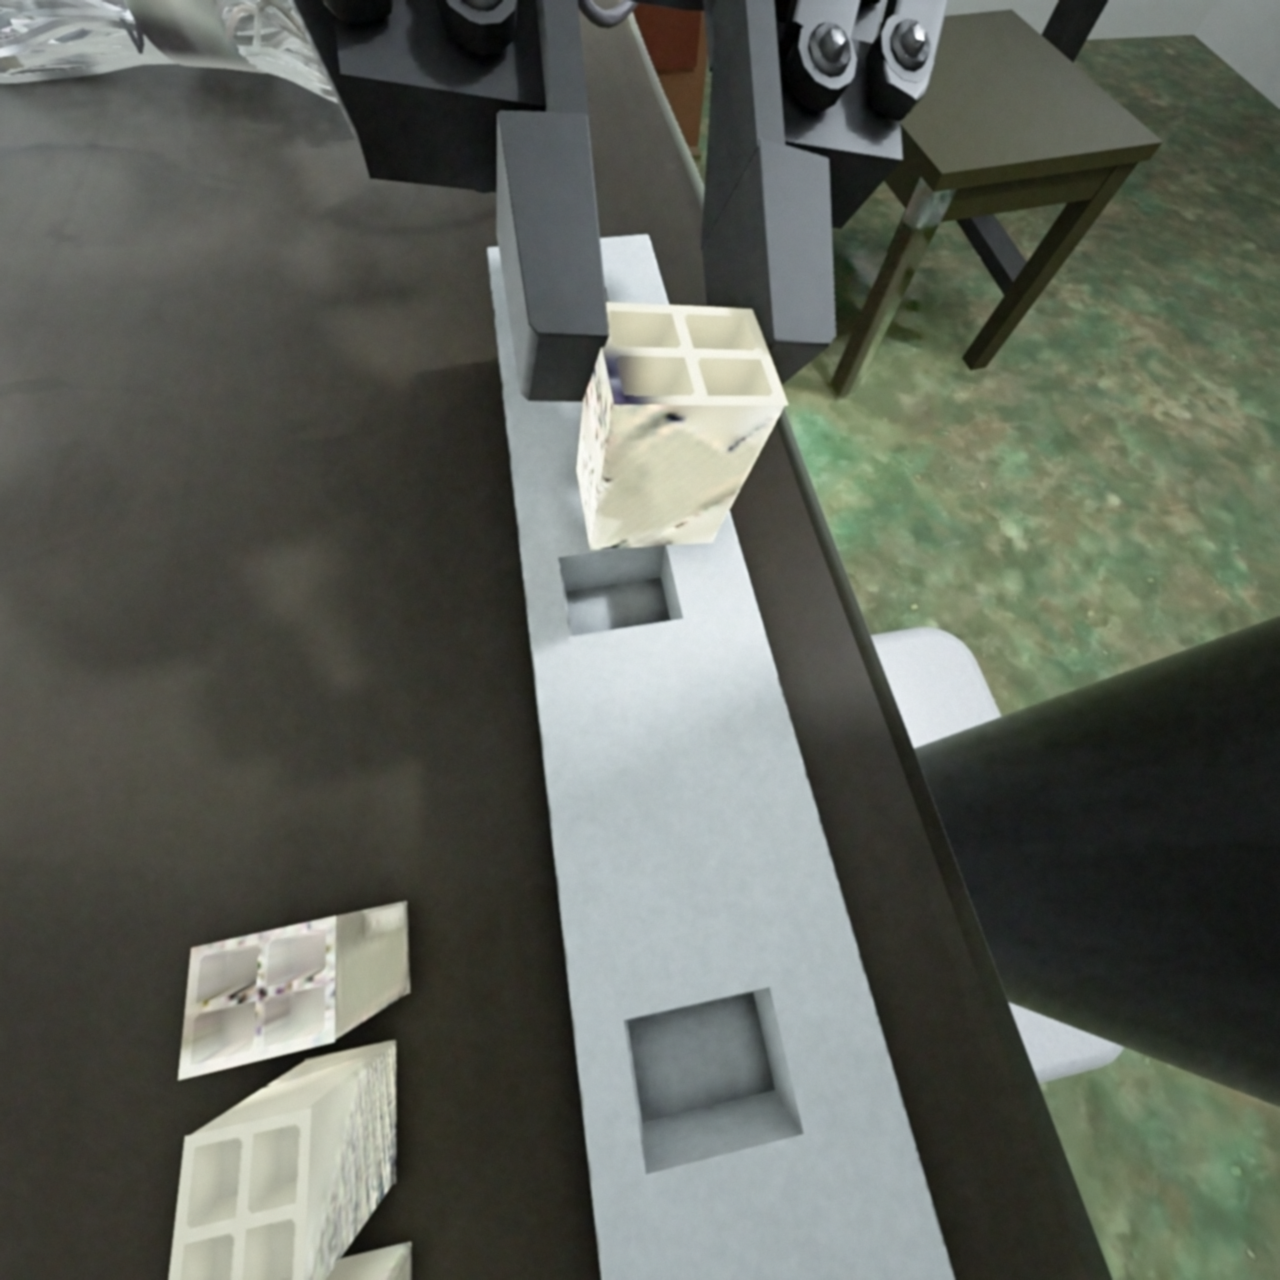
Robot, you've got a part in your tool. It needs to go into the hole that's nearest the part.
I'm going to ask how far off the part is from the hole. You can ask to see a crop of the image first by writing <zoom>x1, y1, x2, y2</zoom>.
<zoom>340, 230, 790, 680</zoom>
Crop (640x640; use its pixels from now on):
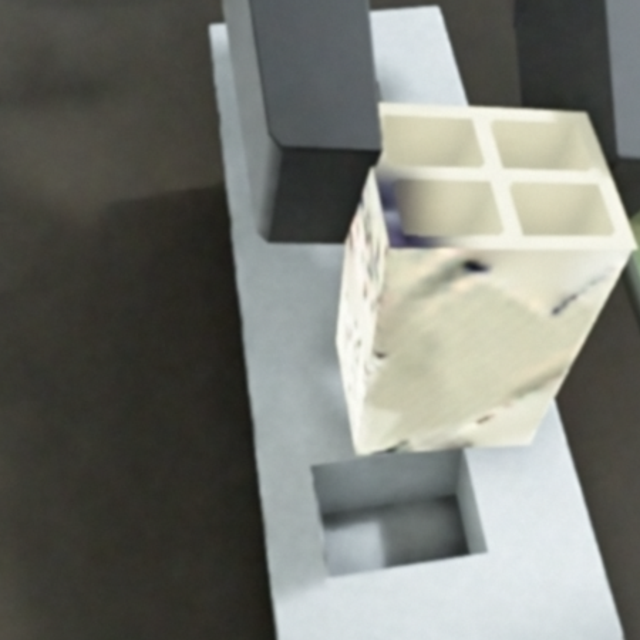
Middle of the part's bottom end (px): (433, 390)
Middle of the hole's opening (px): (397, 508)
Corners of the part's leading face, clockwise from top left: (336, 337), (502, 333), (532, 444), (356, 454)
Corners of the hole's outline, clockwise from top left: (310, 465), (463, 444), (488, 553), (326, 578)
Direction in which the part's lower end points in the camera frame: [-0.17, 0.39, 0.91]
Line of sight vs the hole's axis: 28.0°
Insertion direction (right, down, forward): [-0.03, 0.38, 0.92]
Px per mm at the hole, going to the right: 8.9
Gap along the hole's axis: 14 mm
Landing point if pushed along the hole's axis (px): (429, 464)
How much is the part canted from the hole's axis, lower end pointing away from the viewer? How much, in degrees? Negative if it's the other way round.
-1.1
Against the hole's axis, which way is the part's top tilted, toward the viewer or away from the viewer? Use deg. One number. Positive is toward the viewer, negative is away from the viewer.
-1.1
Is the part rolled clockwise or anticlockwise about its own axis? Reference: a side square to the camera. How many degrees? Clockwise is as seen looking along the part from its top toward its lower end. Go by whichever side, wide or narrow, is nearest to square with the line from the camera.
23.9° anticlockwise
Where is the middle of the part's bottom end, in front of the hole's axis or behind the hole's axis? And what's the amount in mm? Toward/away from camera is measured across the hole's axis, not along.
6 mm behind
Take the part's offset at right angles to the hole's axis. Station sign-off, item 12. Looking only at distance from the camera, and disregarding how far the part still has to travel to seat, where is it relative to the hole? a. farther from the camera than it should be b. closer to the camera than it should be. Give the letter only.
a
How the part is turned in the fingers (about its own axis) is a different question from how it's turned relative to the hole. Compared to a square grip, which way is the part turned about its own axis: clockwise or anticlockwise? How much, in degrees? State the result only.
0.6° clockwise
